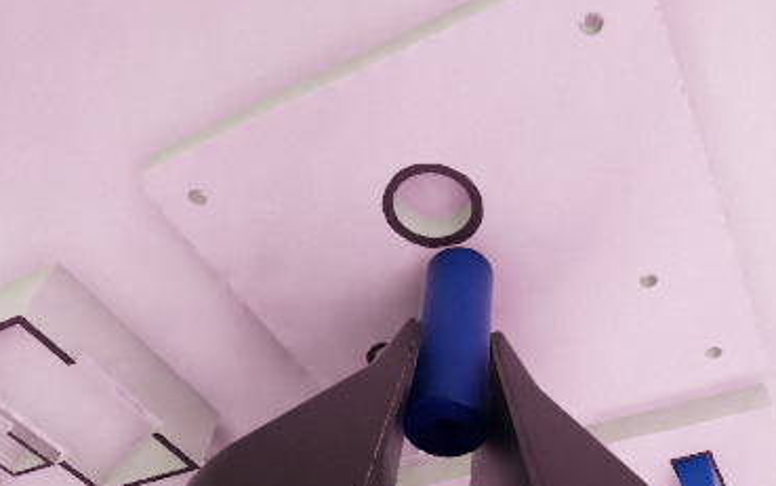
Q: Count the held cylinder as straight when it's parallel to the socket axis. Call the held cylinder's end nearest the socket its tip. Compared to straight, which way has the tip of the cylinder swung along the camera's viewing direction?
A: Away from the camera

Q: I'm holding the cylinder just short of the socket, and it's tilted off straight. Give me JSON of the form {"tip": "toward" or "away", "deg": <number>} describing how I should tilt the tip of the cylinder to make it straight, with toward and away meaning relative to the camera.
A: {"tip": "toward", "deg": 6}

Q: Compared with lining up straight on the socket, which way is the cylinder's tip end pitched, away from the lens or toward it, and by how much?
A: Away from the lens, 6°

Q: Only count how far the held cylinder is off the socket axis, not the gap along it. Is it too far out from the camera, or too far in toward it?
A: Too far out from the camera, 16.3 mm.

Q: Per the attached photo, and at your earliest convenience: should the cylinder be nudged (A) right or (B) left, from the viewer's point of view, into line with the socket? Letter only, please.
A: B

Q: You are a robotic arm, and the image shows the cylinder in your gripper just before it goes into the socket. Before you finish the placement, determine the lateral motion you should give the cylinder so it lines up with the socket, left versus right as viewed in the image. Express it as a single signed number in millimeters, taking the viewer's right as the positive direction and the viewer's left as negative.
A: -7.9 mm

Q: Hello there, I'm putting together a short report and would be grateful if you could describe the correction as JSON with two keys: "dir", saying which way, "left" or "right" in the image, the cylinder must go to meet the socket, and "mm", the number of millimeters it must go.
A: {"dir": "left", "mm": 7.9}
